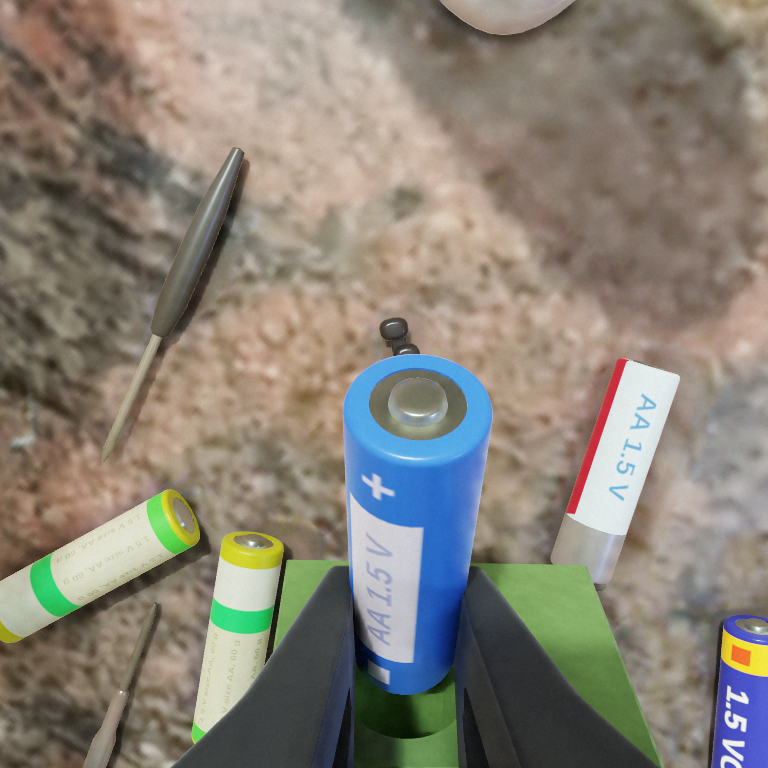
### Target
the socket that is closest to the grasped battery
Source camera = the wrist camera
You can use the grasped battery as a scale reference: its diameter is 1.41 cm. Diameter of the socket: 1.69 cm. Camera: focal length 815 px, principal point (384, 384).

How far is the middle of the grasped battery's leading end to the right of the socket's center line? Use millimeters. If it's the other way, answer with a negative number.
0
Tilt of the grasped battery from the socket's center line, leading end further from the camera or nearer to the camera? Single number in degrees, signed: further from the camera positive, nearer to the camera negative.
21
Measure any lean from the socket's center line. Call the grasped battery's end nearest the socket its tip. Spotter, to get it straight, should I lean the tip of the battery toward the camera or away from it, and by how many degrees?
Toward the camera, 21°
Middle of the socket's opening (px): (404, 689)
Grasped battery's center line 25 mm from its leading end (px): (409, 547)
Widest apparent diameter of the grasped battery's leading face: 103 px
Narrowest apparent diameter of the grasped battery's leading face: 96 px
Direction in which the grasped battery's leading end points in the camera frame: [-0.01, 0.69, 0.72]
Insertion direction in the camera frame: [-0.03, 0.91, 0.42]
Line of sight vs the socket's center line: 45 degrees
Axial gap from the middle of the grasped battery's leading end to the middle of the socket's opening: 8 mm
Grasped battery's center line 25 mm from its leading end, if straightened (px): (412, 491)
